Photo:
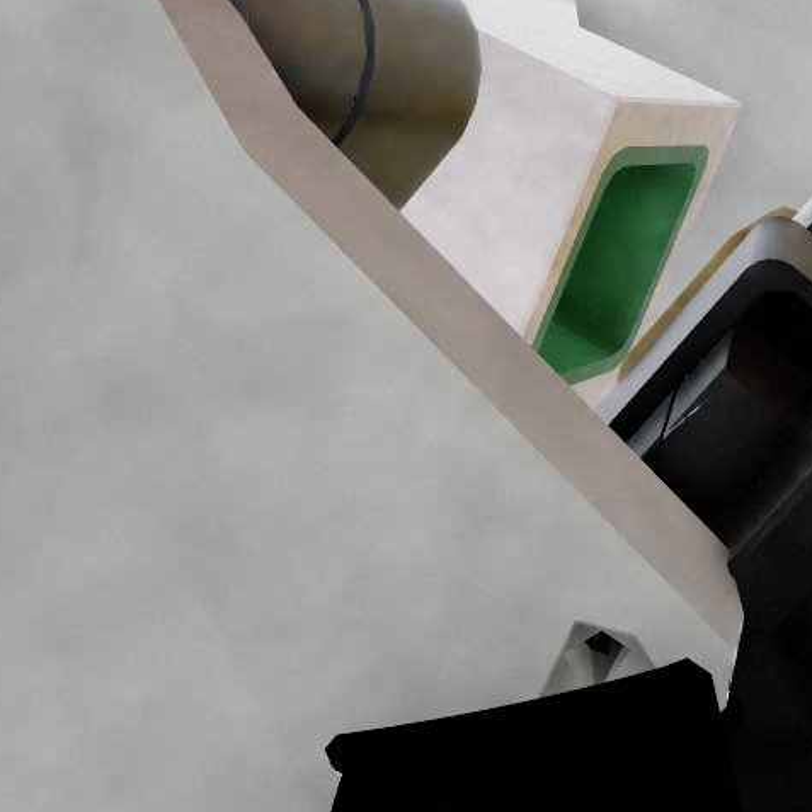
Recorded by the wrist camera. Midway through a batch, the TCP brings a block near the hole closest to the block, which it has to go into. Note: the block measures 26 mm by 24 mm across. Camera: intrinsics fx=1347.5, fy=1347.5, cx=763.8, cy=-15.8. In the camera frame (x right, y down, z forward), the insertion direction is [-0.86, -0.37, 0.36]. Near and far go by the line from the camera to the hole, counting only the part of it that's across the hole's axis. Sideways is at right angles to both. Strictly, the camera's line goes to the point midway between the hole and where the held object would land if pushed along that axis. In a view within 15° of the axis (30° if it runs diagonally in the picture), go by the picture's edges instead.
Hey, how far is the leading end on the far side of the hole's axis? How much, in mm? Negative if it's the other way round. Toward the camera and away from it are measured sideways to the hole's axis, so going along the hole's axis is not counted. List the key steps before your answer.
Leading end at (698, 282), hole at (618, 266)
Gap along the axis ≈ 11.2 mm
Pushed straight in, it lands at (623, 242)
Its miss has a component of 6.9 px to the near side
Scale that way ≈ 2.91 px/mm
Offset = 6.9 / 2.91 = 2.4 mm
So: -2.4
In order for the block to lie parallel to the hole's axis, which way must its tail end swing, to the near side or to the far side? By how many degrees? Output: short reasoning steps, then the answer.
If it were straight, the block would be seen about 72° from end-on
It's seen about 86° from end-on
Its tail end leans 86 - 72 = 14° to the far side, so its leading end points to the near side
So: 14° to the near side
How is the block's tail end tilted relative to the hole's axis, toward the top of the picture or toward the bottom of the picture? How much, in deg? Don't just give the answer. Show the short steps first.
Leading end at (698, 282)
10 mm back along its center line: (757, 340)
If it were straight, that would be at (768, 320)
The difference has a component of 22.7 px toward the bottom of the picture
At about 8.49 px/mm, that's 22.7 / 8.49 = 2.7 mm
Its tail end leans asin(2.7 / 10) = 16° that way, so its leading end points toward the top of the picture
So: 16° down
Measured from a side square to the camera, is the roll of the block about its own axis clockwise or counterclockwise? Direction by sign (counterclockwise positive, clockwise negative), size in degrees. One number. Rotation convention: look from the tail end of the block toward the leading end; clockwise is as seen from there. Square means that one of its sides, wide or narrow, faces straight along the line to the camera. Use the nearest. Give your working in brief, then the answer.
Across its leading end, its midline runs from (634, 354) to (763, 209)
Square to the camera, that would run from (627, 358) to (767, 208)
So it's rolled about 19° counterclockwise
So: 19
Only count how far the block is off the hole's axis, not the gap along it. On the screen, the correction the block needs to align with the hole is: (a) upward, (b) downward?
(b) downward
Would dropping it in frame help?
Yes
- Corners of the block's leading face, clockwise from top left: (740, 223), (783, 197), (662, 334), (603, 378)
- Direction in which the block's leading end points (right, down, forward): [-0.73, -0.66, 0.19]
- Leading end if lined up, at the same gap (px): (692, 306)
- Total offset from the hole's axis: 3.7 mm
